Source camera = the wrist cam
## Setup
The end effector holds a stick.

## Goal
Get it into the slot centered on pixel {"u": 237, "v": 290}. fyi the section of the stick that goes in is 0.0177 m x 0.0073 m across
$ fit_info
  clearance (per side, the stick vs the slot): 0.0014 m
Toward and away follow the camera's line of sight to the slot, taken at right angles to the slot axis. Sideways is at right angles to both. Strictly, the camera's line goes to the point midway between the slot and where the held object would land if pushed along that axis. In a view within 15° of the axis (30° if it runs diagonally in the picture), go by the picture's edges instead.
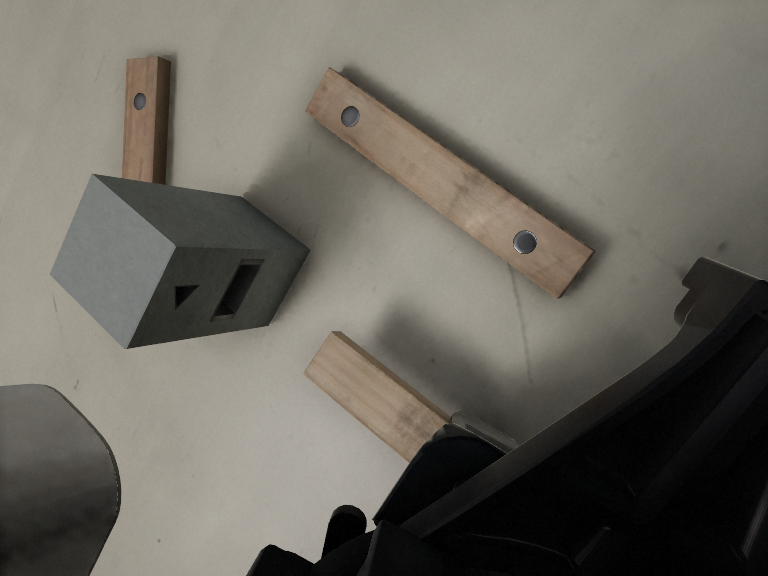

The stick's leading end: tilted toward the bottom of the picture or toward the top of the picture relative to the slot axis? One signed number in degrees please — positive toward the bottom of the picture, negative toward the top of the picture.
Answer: 1
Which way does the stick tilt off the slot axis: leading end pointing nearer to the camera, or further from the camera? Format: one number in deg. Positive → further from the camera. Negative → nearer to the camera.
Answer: 0
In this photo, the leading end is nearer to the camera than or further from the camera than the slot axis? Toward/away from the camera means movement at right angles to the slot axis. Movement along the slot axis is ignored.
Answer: Further
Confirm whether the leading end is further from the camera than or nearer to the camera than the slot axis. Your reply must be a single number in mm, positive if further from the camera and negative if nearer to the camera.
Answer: 10
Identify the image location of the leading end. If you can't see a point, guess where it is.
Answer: (321,352)
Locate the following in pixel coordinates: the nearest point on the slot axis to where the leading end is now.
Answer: (308,350)
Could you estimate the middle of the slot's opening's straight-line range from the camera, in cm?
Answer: 20.2 cm
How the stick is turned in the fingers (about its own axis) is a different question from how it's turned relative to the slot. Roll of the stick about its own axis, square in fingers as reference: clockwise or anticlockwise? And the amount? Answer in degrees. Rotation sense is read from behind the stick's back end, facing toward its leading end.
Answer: 7 degrees clockwise
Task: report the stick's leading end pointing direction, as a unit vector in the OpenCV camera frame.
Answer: [-0.77, -0.55, 0.33]
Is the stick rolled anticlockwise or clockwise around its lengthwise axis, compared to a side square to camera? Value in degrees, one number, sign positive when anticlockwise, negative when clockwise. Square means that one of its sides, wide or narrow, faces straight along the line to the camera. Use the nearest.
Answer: 17
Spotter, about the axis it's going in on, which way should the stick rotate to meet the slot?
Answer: Counterclockwise
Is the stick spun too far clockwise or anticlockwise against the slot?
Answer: clockwise
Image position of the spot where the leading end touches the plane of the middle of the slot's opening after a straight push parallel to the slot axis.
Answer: (252,294)
